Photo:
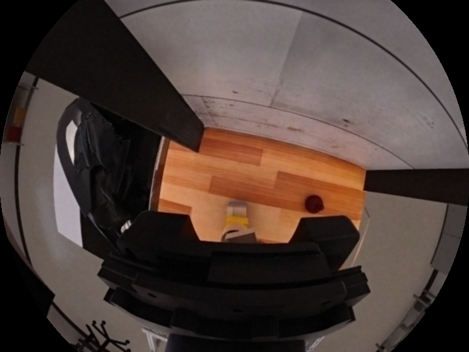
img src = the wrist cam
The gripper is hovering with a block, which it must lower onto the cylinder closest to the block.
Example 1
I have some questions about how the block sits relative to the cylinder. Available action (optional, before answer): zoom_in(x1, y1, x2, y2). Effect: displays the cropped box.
zoom_in(190, 190, 290, 290)
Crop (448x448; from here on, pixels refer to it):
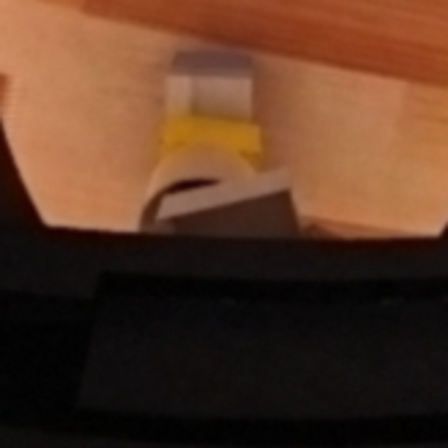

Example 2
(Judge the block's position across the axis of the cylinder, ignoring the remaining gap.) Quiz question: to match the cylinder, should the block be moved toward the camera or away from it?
Away from it

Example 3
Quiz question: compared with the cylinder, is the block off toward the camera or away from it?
Toward it

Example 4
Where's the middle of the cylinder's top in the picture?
(200, 235)

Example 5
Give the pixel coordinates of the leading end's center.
(239, 236)

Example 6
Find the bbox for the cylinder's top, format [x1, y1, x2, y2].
[136, 177, 263, 289]

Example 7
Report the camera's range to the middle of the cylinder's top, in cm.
17.9 cm

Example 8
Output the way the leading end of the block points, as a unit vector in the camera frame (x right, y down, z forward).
[0.06, -0.01, 1.00]

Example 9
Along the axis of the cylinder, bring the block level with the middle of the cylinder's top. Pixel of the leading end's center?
(239, 230)

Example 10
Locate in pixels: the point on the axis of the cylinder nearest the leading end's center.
(199, 240)
